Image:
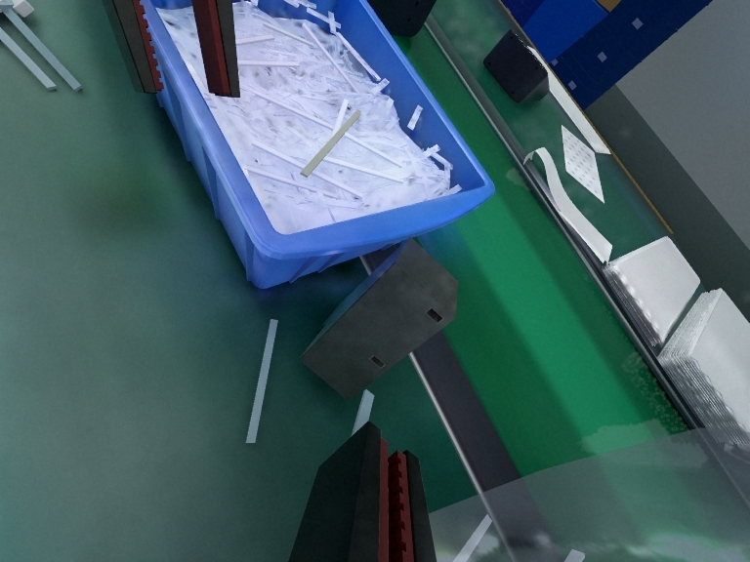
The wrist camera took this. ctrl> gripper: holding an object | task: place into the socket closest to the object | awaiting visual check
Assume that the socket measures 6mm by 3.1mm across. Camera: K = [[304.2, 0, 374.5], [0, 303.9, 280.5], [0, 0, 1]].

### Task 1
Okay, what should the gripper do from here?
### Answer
Tilt the object's rear end 5° left, pivoting on its leading end. Shift the object 2 mm left. Then push it straight in.
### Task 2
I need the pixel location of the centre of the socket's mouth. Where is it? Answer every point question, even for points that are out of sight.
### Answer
(377, 361)
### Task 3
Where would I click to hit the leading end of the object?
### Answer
(369, 393)
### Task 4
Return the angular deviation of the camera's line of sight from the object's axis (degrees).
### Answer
48
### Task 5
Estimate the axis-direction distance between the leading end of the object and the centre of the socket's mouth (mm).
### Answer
18
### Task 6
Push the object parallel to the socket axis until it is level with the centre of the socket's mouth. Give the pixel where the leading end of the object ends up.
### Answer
(380, 363)
